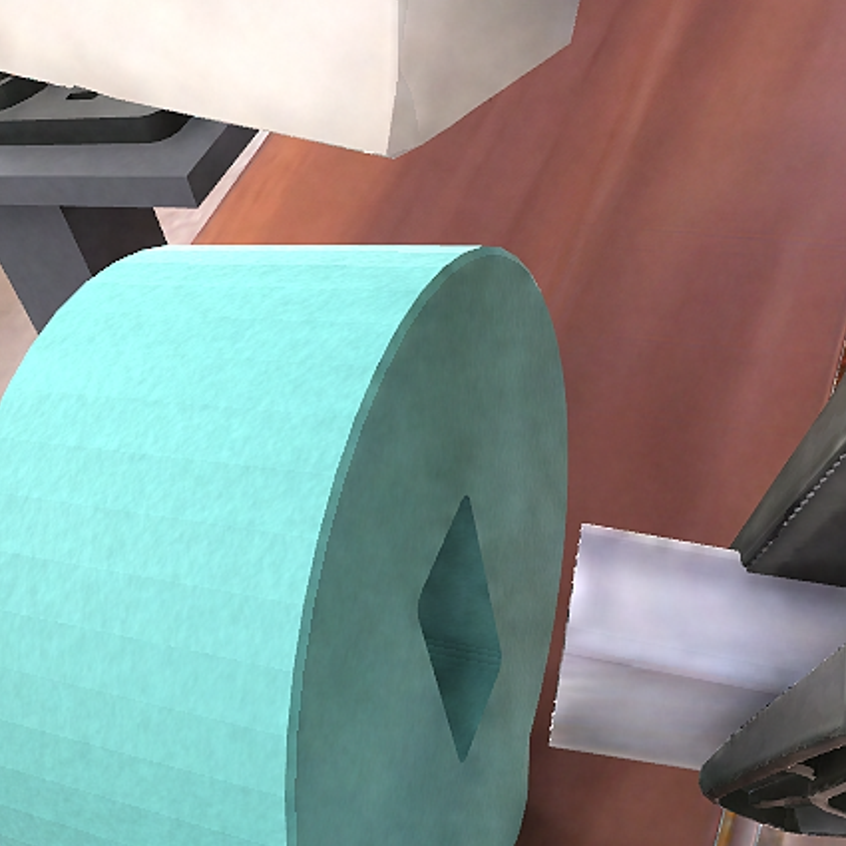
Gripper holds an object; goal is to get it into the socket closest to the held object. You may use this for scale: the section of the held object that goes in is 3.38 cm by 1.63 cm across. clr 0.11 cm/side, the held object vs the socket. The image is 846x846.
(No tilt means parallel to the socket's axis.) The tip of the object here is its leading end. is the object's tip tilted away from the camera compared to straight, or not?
no

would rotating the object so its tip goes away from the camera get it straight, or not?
yes

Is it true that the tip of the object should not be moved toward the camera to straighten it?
Yes

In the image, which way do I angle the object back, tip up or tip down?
Tip up

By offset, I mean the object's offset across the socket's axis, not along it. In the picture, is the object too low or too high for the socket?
It's too high in the picture.

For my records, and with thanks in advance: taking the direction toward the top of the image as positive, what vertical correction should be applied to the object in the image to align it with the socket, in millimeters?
-1.4 mm

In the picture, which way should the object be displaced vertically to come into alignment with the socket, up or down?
Down

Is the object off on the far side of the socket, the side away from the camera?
Yes

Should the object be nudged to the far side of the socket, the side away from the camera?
No
